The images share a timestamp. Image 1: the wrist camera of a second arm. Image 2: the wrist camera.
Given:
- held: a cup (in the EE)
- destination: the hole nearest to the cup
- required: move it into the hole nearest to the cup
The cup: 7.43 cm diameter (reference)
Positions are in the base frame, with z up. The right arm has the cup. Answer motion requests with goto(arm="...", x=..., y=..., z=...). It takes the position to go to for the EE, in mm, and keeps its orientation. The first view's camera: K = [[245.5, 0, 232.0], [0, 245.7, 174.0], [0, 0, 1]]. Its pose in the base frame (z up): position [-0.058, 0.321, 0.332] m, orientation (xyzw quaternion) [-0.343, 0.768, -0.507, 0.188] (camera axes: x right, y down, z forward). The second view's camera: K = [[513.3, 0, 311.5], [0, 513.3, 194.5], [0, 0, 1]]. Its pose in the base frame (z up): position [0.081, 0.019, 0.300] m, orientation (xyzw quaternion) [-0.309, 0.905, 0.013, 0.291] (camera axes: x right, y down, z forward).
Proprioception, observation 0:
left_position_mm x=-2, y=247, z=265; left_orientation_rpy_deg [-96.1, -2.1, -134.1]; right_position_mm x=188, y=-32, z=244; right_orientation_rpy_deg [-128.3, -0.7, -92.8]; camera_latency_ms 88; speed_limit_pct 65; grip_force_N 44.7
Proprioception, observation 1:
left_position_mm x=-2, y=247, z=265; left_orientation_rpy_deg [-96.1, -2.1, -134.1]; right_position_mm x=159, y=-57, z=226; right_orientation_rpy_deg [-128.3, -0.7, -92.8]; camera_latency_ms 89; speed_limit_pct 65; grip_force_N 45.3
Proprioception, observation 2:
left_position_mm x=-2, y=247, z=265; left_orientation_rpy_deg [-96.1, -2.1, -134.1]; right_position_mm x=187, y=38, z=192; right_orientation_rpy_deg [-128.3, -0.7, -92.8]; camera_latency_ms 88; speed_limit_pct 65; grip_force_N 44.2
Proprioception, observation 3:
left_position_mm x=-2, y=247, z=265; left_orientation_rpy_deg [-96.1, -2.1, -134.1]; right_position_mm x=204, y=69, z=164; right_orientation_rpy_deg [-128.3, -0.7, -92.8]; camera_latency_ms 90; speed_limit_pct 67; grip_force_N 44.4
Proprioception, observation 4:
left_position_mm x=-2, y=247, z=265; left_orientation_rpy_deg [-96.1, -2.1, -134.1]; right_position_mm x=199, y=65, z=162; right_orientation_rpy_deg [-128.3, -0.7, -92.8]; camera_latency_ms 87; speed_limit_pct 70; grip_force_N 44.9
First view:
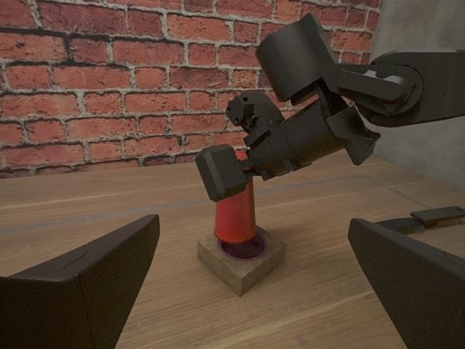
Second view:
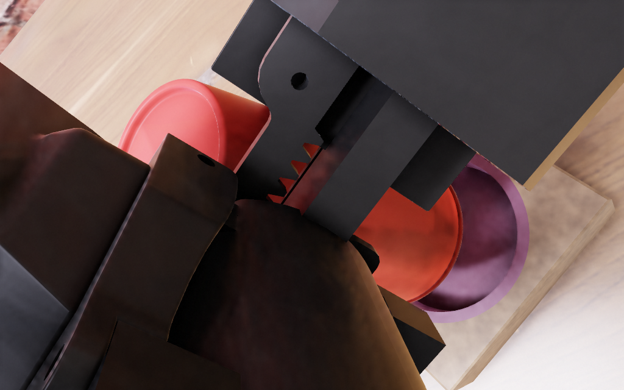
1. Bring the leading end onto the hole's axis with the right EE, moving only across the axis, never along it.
goto(arm="right", x=187, y=56, z=162)
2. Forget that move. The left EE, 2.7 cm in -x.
goto(arm="left", x=-29, y=247, z=265)
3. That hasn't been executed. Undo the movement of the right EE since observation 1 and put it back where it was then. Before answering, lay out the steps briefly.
Now at x=199, y=65, z=162
Move by x=-40, y=-122, z=64
x: 199 - 40 = 159
y: 65 - 122 = -57
z: 162 + 64 = 226
Final answer: goto(arm="right", x=159, y=-57, z=226)
